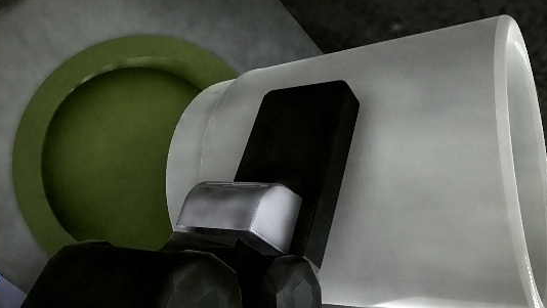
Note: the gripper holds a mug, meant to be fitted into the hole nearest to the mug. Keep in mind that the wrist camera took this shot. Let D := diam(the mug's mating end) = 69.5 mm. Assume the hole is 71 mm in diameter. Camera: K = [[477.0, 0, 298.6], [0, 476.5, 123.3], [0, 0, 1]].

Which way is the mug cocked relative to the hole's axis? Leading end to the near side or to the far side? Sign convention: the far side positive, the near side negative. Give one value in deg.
-27

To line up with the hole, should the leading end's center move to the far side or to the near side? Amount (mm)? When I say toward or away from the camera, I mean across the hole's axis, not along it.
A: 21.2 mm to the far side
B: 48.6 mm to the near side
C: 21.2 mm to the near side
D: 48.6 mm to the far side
C

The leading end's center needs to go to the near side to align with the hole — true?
yes

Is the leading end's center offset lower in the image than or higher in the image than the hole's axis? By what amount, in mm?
7.3 mm lower

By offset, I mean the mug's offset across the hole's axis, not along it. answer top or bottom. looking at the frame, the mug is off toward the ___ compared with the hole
bottom

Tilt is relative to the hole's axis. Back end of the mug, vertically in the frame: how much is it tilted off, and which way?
4°, up

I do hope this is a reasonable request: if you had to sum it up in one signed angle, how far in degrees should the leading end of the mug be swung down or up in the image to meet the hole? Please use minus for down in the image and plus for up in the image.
+4°

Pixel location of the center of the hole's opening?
[159, 159]

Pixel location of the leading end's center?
[240, 182]

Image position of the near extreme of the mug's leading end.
[162, 179]

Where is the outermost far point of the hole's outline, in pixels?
[254, 161]

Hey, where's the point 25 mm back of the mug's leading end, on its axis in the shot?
[306, 178]

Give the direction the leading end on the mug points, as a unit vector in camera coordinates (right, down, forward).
[-0.85, 0.12, 0.52]

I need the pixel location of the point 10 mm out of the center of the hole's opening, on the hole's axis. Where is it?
[168, 159]

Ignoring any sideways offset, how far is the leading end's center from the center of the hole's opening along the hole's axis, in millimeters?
Hard to tell from nearly end-on: probably 17 to 35 mm. A side view would settle it.

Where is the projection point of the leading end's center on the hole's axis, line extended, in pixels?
[177, 158]

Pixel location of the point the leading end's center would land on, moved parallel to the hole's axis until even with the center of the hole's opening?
[218, 181]

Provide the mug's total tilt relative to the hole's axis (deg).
27
